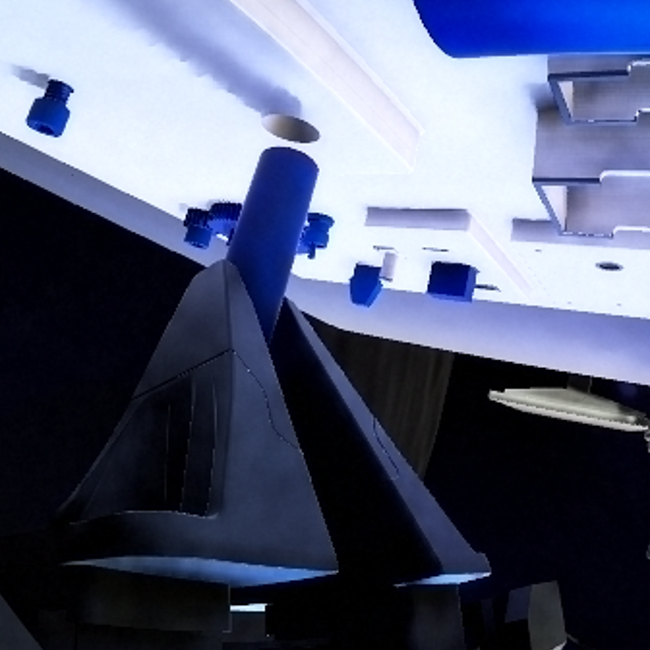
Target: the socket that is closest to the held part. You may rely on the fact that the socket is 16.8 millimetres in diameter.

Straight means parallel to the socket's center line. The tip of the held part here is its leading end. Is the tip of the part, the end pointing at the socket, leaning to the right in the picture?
Yes
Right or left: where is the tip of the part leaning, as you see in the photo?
right
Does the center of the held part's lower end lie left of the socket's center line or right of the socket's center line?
right
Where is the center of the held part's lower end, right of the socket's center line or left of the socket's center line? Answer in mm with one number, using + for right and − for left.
2.1
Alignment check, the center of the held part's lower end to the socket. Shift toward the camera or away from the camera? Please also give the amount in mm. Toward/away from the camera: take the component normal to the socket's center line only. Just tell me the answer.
away, 7.7 mm
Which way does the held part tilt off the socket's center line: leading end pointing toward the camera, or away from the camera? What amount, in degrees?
away, 11°
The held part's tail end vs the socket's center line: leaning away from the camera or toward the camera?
toward
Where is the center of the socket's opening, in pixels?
(290, 129)
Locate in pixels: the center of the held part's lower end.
(289, 163)
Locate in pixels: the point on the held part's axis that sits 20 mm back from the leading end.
(268, 230)
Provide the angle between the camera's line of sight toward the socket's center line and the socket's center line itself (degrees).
66°
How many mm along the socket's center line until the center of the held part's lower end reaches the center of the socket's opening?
12.6 mm
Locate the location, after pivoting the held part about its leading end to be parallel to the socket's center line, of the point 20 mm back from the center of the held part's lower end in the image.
(270, 236)
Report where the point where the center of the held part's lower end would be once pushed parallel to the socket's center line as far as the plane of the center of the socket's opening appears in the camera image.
(300, 120)
